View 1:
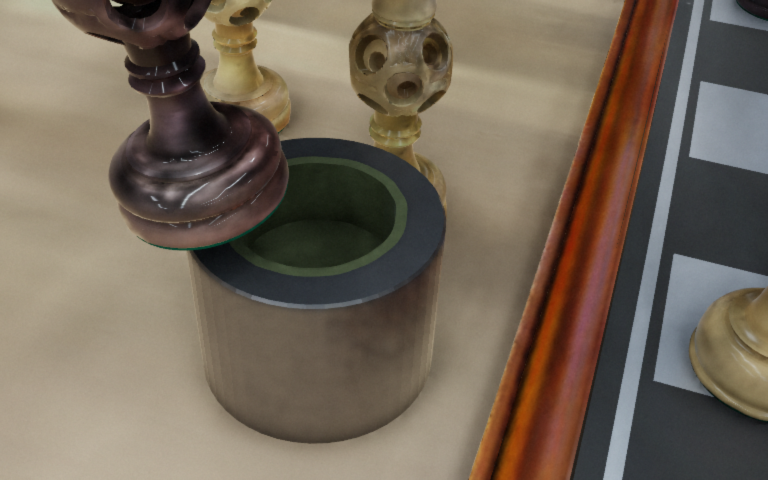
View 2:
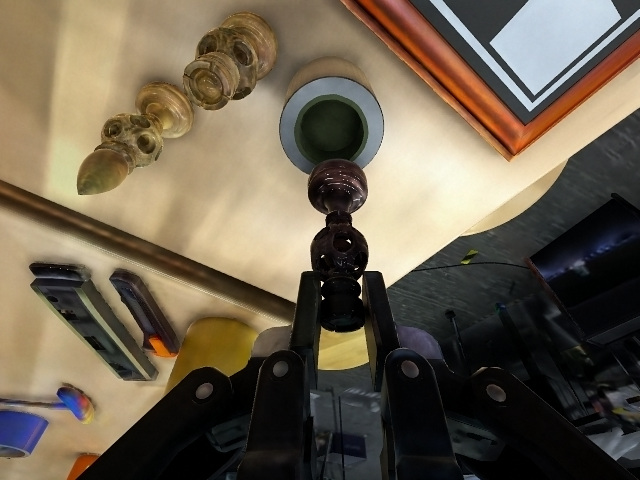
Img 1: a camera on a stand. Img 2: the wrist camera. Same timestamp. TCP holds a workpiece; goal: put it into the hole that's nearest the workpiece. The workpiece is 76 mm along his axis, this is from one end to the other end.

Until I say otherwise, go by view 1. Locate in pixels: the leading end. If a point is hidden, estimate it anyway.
[207, 194]

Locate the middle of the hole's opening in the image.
[315, 212]

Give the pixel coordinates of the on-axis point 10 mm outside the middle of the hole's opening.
[315, 172]

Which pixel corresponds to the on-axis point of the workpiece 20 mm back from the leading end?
[178, 103]

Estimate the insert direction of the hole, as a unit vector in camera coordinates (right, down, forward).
[-0.04, 0.75, 0.67]

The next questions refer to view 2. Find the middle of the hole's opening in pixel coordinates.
[331, 134]

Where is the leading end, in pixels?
[337, 182]

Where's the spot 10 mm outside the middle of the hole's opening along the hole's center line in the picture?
[332, 142]

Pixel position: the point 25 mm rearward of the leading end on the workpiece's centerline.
[338, 217]

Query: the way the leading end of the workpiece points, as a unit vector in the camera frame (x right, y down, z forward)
[0.01, -0.78, 0.63]

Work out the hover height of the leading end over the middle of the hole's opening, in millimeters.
11 mm

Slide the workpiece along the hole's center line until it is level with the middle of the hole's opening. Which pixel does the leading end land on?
[336, 171]

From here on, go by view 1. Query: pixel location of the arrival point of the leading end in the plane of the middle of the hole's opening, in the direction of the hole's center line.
[213, 239]

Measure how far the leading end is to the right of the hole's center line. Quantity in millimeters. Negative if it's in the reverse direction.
-20

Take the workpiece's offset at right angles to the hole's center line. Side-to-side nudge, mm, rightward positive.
20 mm

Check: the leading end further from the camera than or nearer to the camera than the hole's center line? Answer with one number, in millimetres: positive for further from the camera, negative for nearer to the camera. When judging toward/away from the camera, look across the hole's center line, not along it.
-6

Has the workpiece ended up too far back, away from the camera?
No
